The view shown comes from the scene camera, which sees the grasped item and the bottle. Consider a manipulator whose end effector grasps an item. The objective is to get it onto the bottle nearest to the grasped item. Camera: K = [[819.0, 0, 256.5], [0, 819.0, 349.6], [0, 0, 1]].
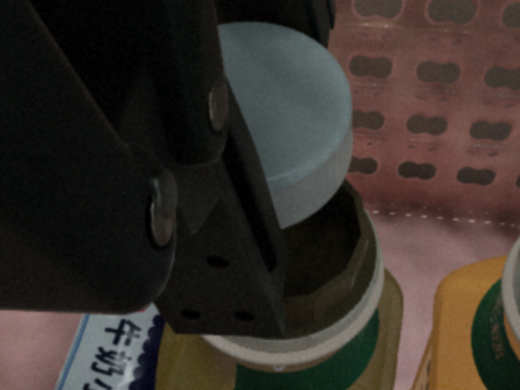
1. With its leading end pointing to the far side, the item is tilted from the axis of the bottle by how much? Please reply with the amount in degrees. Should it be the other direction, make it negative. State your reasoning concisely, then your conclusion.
If it were straight, the item would be seen about 38° from end-on
It's seen about 39° from end-on
Its rear end leans 39 - 38 = 1° to the far side, so its leading end points to the near side
Answer: -1
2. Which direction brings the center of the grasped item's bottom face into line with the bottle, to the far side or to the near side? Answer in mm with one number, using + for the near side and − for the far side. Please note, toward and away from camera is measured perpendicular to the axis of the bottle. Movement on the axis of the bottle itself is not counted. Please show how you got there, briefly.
Leading end at (247, 147), bottle at (277, 224)
Gap along the axis ≈ 3.2 mm
Pushed straight on, it lands at (248, 157)
Its miss has a component of 68.9 px to the far side
Scale that way ≈ 4.5 px/mm
Offset = 68.9 / 4.5 = 15.3 mm
Answer: 15.3
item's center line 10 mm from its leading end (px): (243, 110)
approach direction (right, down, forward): [0.04, 0.40, 0.92]
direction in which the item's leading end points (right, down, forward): [0.06, 0.42, 0.91]
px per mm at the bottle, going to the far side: 4.7
